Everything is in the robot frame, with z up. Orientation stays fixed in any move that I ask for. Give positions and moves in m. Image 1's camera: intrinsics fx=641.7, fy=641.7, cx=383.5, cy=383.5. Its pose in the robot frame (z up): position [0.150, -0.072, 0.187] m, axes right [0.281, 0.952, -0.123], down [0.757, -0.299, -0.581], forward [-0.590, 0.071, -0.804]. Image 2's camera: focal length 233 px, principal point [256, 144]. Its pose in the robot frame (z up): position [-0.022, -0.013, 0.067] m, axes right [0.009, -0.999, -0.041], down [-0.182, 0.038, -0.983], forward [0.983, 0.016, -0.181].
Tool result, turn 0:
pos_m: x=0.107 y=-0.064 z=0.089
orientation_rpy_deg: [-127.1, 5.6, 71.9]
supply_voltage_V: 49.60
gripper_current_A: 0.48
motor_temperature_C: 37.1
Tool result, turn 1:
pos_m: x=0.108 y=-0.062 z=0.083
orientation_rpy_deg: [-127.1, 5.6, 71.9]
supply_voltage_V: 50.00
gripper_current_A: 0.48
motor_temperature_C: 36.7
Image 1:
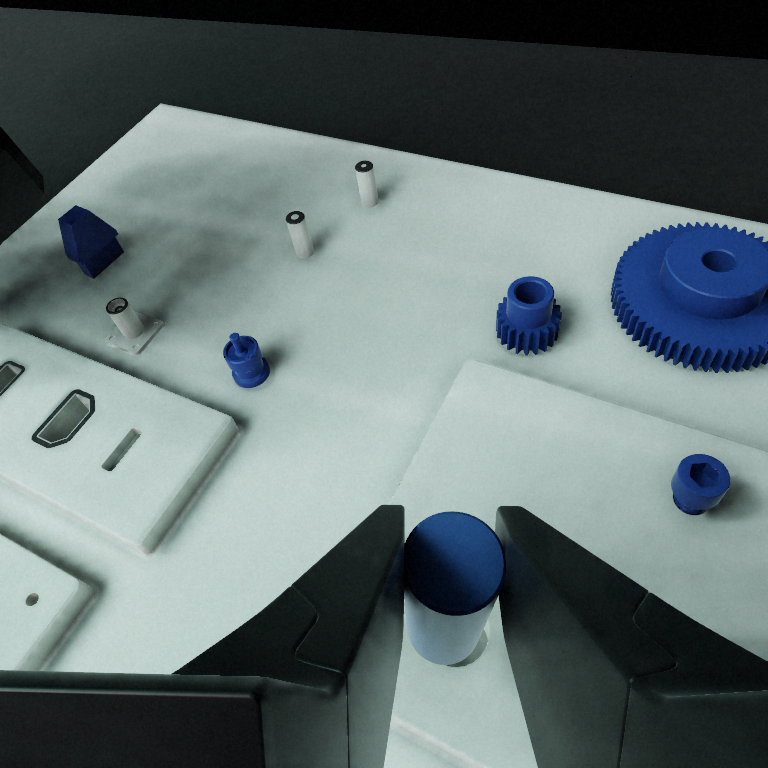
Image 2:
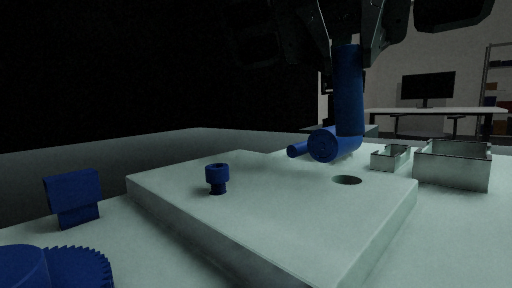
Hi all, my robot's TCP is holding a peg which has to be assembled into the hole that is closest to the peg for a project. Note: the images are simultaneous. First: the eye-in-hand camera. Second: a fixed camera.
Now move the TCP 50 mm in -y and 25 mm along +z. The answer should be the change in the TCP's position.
x=0.000 y=-0.050 z=0.025

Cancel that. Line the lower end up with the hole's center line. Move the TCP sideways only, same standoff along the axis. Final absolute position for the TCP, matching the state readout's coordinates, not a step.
x=0.103 y=-0.059 z=0.083
